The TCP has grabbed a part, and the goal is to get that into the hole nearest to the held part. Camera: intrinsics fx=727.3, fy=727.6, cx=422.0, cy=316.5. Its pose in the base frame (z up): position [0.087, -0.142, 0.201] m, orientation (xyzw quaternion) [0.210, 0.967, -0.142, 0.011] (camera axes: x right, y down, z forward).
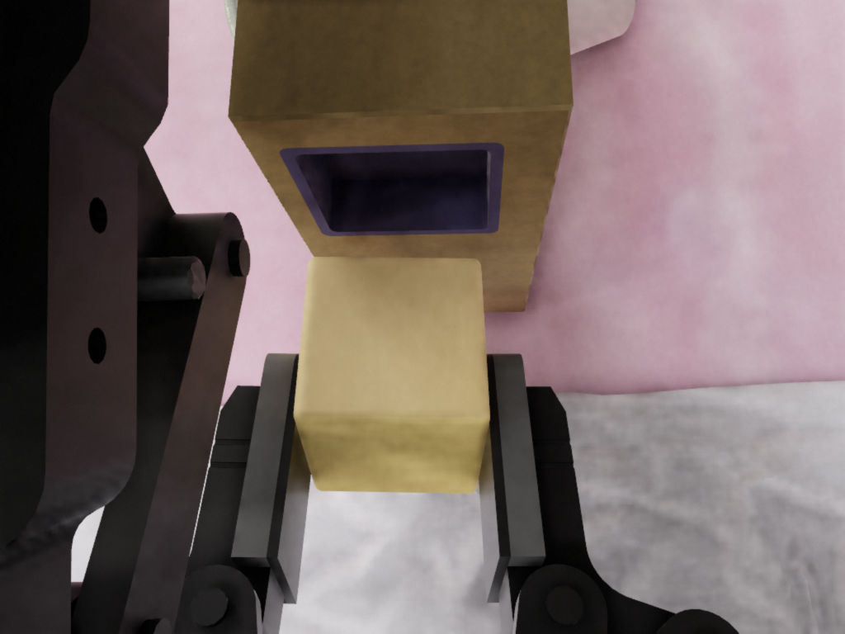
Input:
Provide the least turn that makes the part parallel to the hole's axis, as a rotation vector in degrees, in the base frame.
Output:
[-17, 7, -2]
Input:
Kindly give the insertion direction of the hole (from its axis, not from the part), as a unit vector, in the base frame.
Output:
[-0.41, -0.91, 0.00]
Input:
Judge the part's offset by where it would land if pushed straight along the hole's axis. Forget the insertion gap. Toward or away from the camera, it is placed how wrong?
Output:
Too far away from the camera
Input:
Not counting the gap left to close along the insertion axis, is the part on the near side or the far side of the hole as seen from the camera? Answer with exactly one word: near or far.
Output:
far
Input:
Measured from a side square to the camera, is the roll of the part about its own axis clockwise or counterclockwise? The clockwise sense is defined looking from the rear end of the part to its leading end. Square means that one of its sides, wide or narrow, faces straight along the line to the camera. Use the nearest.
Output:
counterclockwise
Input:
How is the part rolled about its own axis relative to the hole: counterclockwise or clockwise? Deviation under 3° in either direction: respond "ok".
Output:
clockwise
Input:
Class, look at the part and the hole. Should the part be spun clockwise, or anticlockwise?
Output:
anticlockwise
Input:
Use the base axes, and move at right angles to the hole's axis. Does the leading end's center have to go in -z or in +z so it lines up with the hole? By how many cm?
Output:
+z, 1.5 cm
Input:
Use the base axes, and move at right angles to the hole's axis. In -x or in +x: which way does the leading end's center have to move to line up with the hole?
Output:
-x
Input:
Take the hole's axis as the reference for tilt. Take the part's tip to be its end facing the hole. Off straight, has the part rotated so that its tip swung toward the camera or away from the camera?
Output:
Away from the camera
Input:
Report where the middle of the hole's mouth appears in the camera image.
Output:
(401, 196)
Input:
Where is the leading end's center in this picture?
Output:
(396, 304)
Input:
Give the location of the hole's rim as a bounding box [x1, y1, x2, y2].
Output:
[293, 148, 491, 232]
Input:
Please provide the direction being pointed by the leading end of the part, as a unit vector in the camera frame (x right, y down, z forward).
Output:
[0.00, -0.83, 0.56]
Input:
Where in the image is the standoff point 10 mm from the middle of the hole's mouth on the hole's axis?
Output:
(400, 247)
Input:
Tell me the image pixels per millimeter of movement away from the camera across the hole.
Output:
2.3
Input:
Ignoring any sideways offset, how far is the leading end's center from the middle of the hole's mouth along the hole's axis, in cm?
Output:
1.6 cm
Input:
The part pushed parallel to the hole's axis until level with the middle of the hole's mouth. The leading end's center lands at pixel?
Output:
(397, 228)
